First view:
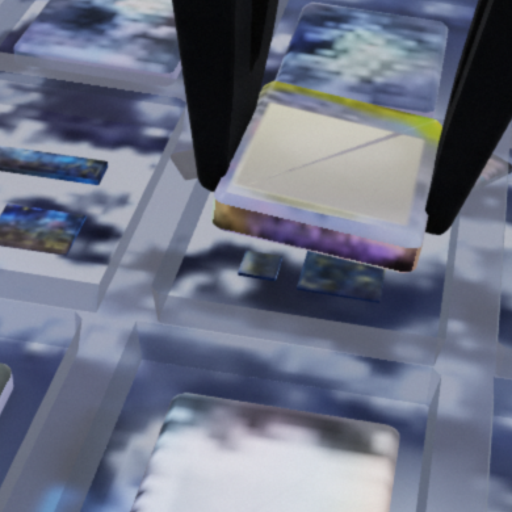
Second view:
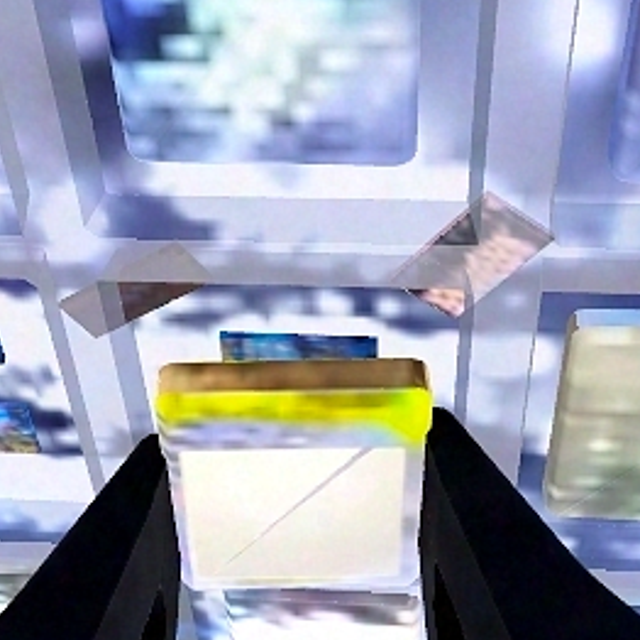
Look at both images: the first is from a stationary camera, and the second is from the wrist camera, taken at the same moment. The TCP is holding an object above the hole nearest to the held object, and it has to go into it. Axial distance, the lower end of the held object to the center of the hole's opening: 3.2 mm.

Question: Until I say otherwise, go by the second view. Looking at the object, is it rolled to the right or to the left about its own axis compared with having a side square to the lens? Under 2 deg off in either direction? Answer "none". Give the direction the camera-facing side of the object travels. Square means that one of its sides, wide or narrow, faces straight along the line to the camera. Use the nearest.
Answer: none

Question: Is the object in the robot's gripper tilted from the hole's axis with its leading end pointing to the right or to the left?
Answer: left

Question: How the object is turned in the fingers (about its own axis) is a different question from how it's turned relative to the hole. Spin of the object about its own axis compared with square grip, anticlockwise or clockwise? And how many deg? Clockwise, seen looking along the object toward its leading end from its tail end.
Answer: 0 deg

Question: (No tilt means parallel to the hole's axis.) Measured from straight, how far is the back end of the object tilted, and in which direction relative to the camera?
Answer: 2°, toward the camera

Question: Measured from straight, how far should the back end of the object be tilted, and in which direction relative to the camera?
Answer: 2°, away from the camera

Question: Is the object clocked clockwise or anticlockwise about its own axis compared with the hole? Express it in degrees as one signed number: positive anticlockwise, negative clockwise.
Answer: -1

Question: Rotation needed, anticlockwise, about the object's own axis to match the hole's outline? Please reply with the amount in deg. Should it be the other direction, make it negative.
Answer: 1

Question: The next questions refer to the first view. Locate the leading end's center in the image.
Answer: (331, 187)

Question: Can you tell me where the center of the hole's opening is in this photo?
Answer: (325, 209)

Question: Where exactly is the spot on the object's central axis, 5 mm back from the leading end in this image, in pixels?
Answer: (338, 155)

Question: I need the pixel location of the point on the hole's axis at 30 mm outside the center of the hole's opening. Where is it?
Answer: (344, 1)

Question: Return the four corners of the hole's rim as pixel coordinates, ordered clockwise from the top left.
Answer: (228, 105), (469, 142), (446, 339), (147, 292)

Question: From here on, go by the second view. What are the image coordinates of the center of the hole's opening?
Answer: (294, 436)

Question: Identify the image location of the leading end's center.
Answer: (296, 459)

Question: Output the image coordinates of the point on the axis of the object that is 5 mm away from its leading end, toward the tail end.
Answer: (297, 501)

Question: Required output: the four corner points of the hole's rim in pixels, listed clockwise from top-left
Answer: (95, 279), (476, 289), (455, 563), (156, 548)

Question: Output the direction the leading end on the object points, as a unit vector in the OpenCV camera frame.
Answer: [0.00, -0.56, 0.83]

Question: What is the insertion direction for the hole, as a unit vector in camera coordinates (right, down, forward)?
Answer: [0.08, -0.58, 0.81]

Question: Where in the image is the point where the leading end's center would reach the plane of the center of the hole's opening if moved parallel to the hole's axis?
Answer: (299, 433)

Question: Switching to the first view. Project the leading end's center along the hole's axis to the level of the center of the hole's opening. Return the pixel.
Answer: (329, 207)

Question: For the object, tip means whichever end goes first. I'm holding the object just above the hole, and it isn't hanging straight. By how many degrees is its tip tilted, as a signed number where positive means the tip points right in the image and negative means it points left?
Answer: -5°

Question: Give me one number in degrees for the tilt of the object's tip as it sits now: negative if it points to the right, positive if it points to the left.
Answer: +5°
